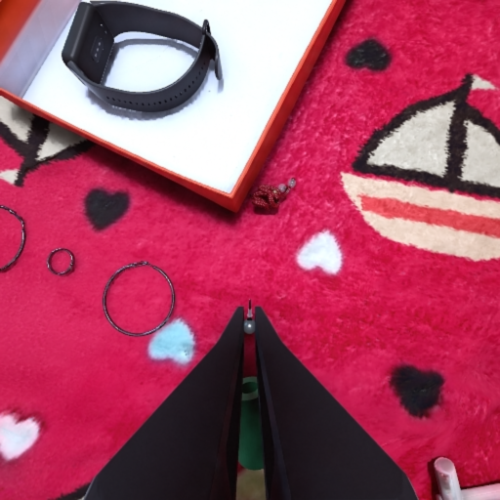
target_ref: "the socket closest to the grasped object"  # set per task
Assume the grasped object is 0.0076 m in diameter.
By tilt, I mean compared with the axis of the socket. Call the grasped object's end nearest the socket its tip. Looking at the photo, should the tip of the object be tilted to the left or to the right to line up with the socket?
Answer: To the right.

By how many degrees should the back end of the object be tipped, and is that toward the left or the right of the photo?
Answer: 8.4°, toward the left.

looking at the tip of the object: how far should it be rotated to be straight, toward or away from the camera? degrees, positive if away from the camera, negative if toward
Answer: -14.3°

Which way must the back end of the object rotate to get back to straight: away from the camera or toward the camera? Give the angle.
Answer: Away from the camera, 14.3°

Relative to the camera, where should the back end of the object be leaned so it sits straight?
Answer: Away from the camera

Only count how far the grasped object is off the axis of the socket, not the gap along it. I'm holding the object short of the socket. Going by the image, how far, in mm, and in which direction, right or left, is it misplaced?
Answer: 4.1 mm, right

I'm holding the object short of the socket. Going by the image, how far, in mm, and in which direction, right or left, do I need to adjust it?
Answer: 4.1 mm, left
